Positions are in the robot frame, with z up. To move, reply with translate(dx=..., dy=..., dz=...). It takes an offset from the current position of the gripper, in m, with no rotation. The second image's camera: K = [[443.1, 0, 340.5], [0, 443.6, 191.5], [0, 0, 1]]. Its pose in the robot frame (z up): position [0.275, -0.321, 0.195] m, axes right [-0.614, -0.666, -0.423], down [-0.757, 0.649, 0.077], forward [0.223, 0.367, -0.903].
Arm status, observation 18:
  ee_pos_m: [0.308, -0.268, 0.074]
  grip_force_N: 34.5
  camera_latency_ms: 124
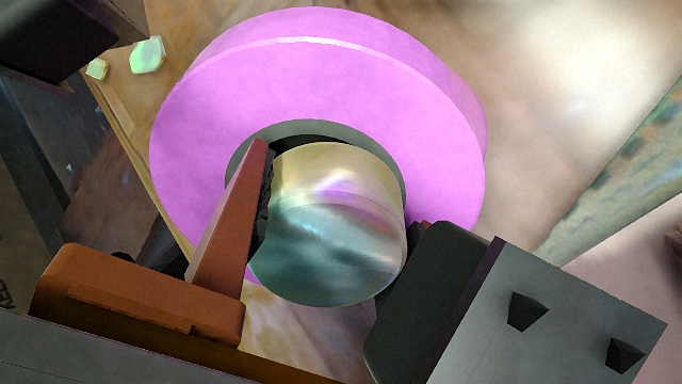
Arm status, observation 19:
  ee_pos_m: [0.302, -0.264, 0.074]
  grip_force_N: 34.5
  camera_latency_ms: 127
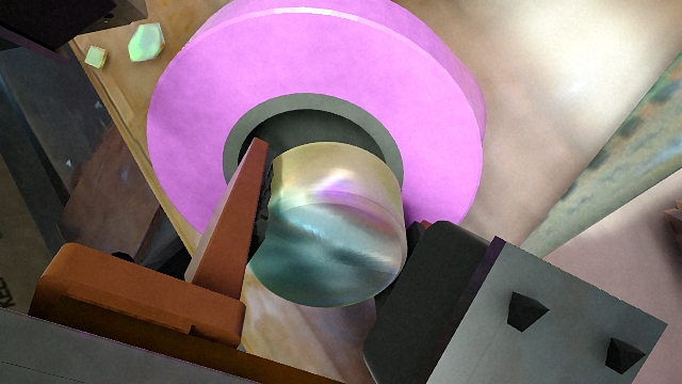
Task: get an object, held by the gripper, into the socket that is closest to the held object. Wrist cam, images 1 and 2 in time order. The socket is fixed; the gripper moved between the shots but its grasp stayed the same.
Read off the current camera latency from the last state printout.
127 ms
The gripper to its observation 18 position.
translate(dx=0.006, dy=-0.004, dz=0.000)
